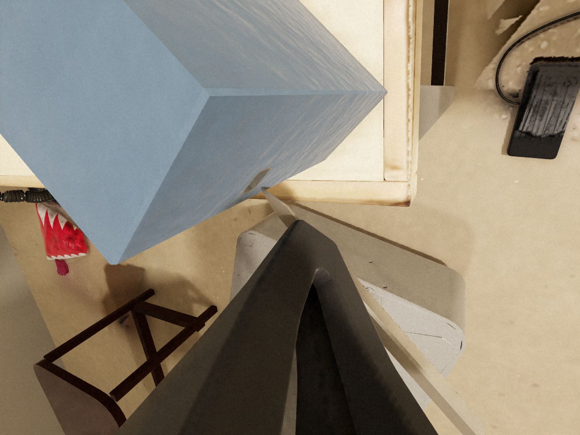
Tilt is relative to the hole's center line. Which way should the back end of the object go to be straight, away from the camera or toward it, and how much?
Toward the camera, 10 degrees.
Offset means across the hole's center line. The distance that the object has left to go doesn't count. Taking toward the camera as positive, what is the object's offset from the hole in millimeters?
-7.9 mm
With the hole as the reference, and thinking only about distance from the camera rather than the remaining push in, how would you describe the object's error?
Further from the camera than the target
